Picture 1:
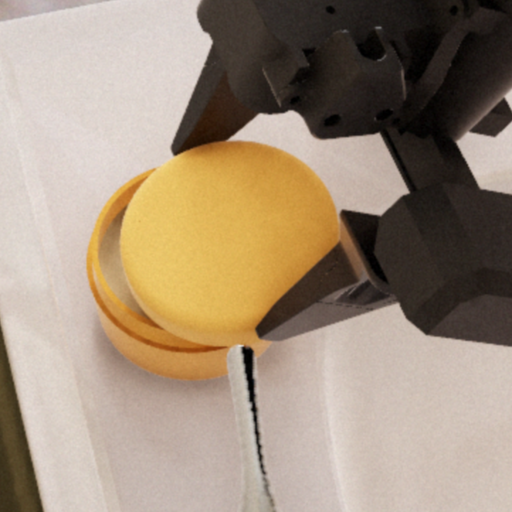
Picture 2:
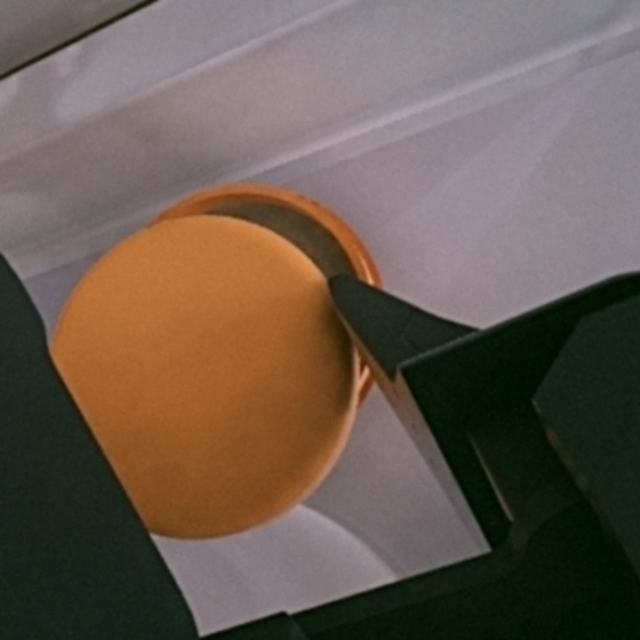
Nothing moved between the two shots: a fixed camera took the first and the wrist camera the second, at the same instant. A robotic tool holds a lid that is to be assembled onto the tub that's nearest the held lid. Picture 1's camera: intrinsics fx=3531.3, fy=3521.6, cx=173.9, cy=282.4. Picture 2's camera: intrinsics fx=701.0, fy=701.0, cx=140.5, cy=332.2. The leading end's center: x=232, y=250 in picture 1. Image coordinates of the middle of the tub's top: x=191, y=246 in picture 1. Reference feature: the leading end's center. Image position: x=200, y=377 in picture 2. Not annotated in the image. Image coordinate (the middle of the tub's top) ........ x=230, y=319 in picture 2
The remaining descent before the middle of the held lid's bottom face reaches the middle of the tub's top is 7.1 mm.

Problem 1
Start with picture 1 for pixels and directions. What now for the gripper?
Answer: Swing the lid's back end 7° right, pivoting on its leading end. Move the lid 13.8 mm left and 5.9 mm away from the camera. Then slide it straight on.
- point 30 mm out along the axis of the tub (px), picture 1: x=190, y=199
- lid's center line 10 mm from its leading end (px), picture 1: x=228, y=235
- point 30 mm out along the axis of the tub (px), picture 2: x=188, y=307
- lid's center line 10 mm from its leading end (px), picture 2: x=184, y=371
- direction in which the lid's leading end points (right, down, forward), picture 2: [0.43, 0.19, 0.88]
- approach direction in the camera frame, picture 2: [0.41, 0.07, 0.91]
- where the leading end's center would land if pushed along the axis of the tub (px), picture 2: x=209, y=377
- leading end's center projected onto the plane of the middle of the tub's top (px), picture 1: x=232, y=260
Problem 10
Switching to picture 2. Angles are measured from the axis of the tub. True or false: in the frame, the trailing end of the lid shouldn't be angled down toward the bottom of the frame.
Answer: False
